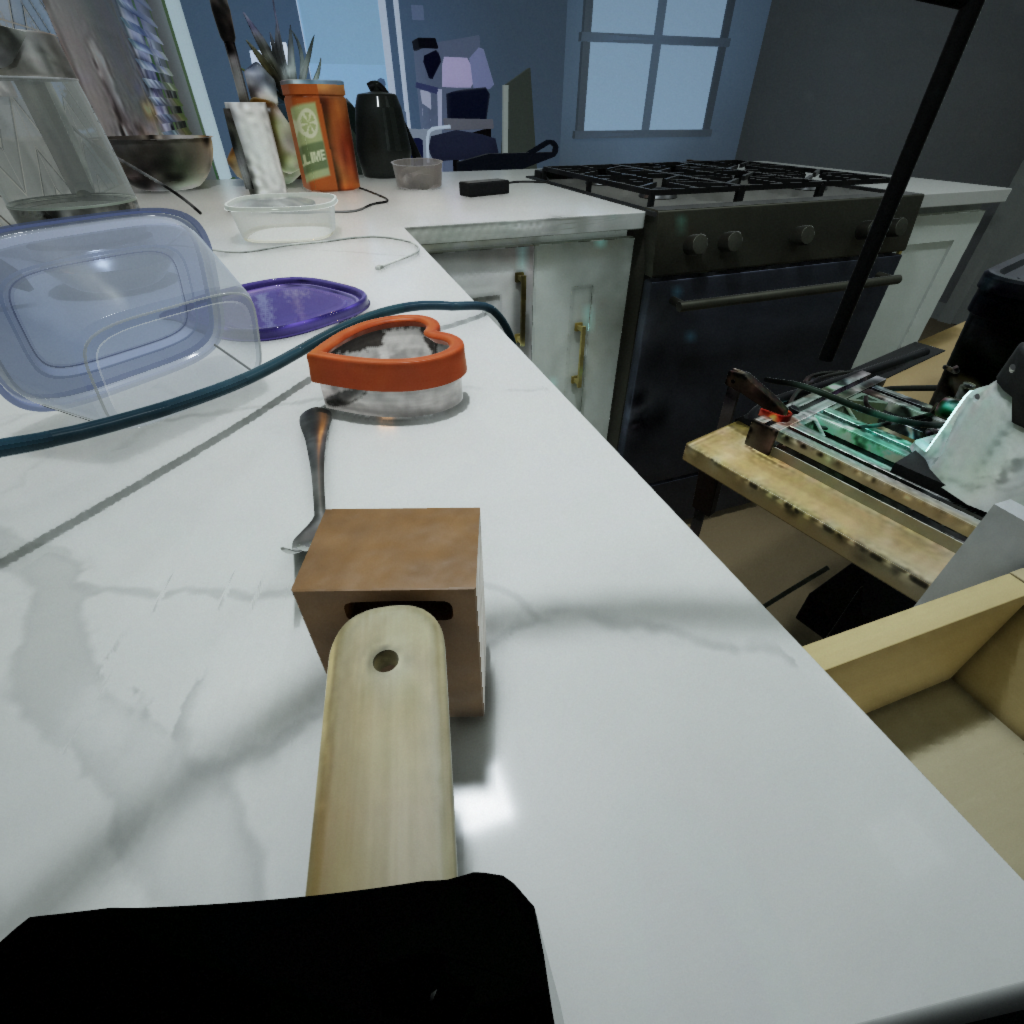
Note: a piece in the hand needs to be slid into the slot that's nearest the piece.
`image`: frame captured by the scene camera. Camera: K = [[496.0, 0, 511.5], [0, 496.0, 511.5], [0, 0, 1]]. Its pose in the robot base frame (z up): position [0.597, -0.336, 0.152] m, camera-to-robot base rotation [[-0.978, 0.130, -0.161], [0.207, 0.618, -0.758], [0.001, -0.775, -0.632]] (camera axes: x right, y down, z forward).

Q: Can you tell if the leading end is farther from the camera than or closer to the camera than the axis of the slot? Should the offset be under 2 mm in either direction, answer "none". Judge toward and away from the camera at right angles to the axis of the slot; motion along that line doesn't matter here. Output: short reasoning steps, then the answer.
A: Leading end at (389, 610), slot at (398, 611)
Gap along the axis ≈ 2.9 mm
Pushed straight in, it lands at (391, 602)
Its miss has a component of 7.2 px closer to the camera
Scale that way ≈ 2.33 px/mm
Offset = 7.2 / 2.33 = 3.1 mm
Final answer: closer

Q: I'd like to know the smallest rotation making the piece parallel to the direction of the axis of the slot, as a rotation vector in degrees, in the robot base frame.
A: [1, 0, -8]

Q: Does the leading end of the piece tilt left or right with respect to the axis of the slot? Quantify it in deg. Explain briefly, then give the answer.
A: Leading end at (389, 610)
50 mm back along its center line: (383, 813)
If it were straight, that would be at (344, 815)
The difference has a component of 38.8 px right
At about 5.28 px/mm, that's 38.8 / 5.28 = 7.3 mm
Its back end leans asin(7.3 / 50) = 8° that way, so its leading end points left
Final answer: left, 8°

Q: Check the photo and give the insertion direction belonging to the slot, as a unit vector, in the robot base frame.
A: [-0.19, -0.98, 0.00]
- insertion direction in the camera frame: [-0.02, -0.63, 0.77]
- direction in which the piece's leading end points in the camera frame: [-0.17, -0.64, 0.75]
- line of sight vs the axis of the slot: 51°
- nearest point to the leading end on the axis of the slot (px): (397, 619)
